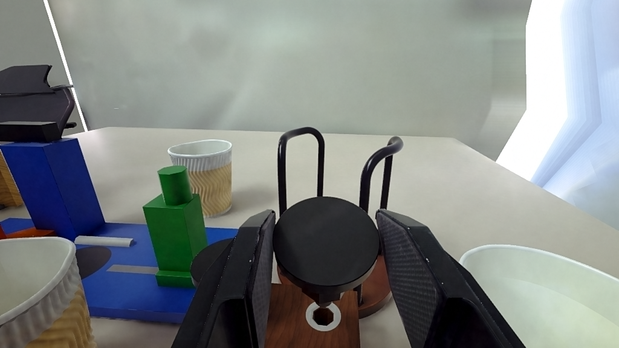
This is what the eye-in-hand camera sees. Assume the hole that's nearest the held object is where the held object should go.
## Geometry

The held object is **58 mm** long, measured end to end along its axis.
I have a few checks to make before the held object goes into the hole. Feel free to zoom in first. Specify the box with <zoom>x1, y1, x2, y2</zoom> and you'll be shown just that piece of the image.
<zoom>240, 188, 400, 348</zoom>
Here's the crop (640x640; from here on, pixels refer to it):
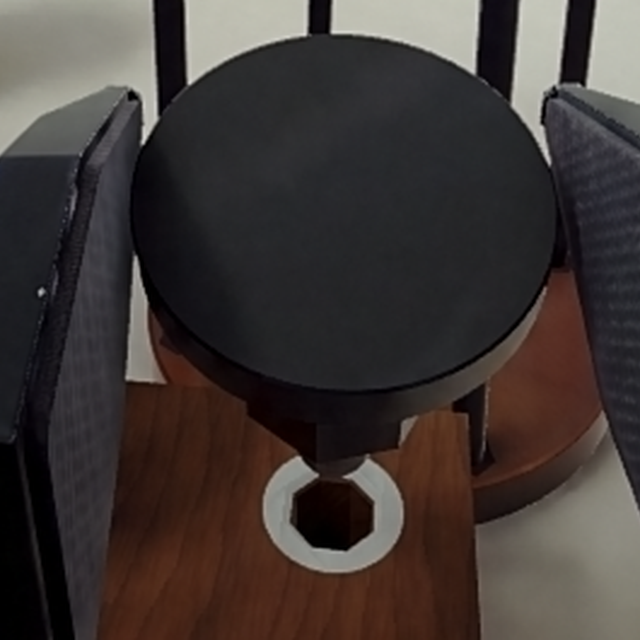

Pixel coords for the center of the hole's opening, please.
(333, 507)

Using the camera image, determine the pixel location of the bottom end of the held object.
(332, 450)

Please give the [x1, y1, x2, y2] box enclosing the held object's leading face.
[301, 418, 364, 483]

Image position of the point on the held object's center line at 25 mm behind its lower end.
(336, 356)

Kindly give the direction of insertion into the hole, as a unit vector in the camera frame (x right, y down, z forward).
[0.00, 0.93, 0.36]

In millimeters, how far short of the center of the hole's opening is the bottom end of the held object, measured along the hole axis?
17.4 mm

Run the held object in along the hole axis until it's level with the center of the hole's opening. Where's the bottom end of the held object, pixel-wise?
(330, 546)

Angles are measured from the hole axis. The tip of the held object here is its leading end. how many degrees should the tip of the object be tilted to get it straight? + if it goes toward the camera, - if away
+20°

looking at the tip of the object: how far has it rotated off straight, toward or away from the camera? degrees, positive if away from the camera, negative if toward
+20°

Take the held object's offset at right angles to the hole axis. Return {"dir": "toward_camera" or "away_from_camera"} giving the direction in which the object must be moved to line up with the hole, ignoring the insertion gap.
{"dir": "away_from_camera"}
